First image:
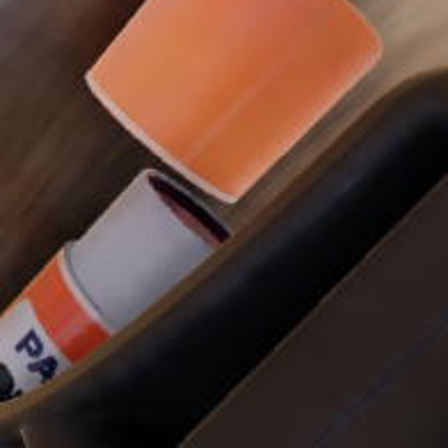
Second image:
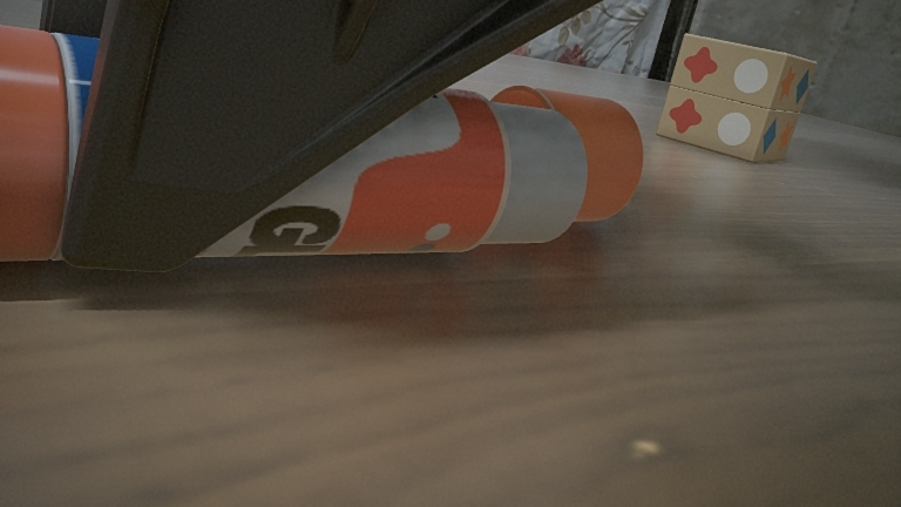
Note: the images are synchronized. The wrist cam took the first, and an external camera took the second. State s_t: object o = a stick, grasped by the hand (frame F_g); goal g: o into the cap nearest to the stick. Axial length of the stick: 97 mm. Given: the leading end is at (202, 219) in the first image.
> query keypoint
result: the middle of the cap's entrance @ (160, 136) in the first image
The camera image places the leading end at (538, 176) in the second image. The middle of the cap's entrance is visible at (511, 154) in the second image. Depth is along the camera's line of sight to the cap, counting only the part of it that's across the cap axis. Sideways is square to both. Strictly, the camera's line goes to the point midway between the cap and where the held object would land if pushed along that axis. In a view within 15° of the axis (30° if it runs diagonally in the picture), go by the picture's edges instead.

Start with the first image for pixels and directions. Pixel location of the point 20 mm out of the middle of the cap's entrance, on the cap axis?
(70, 235)

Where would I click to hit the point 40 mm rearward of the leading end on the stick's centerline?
(45, 376)

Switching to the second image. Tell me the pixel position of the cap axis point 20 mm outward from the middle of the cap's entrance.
(430, 148)

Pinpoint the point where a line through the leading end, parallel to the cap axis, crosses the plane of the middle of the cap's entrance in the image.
(564, 177)

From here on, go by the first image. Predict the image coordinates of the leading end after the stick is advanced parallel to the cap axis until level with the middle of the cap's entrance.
(233, 189)

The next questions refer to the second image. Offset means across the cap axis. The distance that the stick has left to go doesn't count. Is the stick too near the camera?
Yes

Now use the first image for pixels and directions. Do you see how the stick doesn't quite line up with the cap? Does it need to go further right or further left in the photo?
It needs to go further left.

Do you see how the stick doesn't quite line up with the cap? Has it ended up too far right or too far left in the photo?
It's ended up too far right.
